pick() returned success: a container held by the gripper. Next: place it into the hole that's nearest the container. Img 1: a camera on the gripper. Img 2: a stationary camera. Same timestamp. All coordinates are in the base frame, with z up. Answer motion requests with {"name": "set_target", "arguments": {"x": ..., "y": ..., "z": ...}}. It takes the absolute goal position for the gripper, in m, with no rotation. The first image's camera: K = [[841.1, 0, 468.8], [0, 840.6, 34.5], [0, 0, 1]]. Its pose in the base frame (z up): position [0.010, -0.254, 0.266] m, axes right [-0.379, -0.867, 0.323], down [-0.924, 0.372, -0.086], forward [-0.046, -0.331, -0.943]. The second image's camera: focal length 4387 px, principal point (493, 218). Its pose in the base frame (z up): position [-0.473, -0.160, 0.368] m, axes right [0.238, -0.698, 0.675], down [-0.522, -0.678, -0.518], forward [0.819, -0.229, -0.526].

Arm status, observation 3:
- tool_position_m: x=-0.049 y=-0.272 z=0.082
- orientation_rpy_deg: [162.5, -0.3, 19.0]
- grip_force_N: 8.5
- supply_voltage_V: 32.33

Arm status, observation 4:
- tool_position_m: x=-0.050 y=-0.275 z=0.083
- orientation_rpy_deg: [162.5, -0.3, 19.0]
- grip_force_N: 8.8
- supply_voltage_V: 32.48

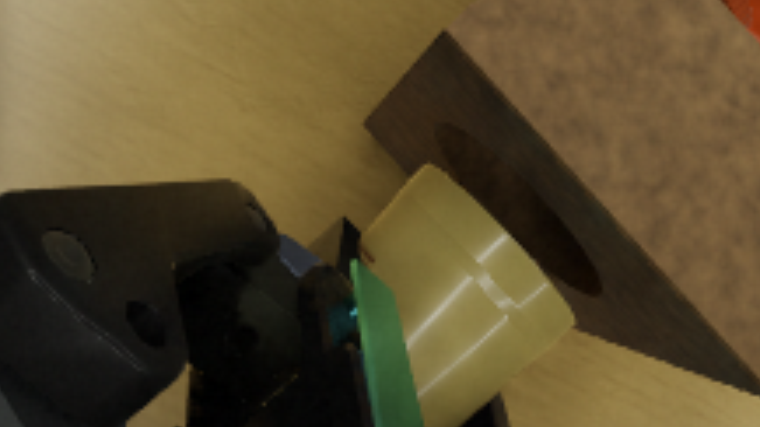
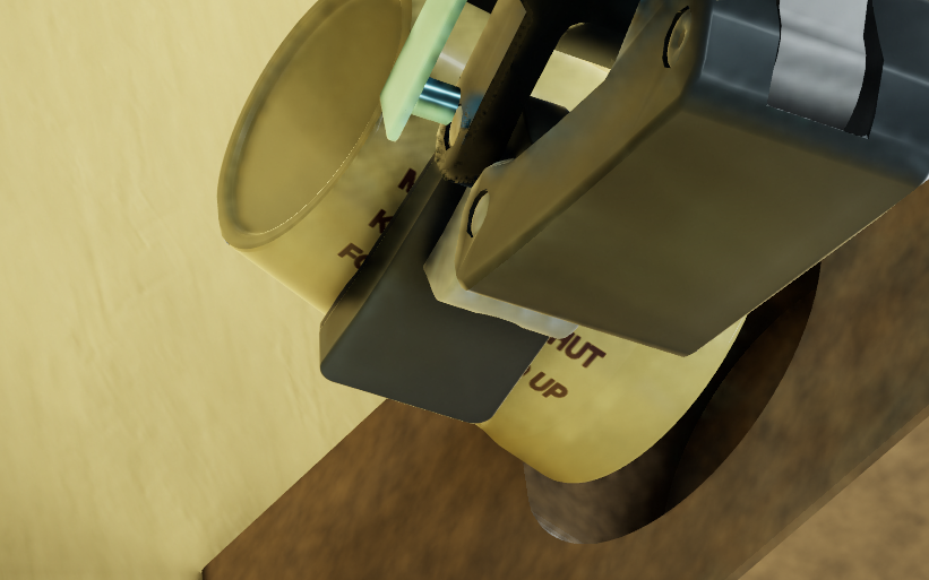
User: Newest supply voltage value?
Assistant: 32.48 V

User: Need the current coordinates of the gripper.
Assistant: x=-0.050 y=-0.275 z=0.083

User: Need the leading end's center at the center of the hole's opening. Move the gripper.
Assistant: {"name": "set_target", "arguments": {"x": -0.047, "y": -0.282, "z": 0.079}}

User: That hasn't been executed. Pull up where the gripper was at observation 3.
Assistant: x=-0.049 y=-0.272 z=0.082

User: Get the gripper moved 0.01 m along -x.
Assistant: {"name": "set_target", "arguments": {"x": -0.060, "y": -0.275, "z": 0.083}}
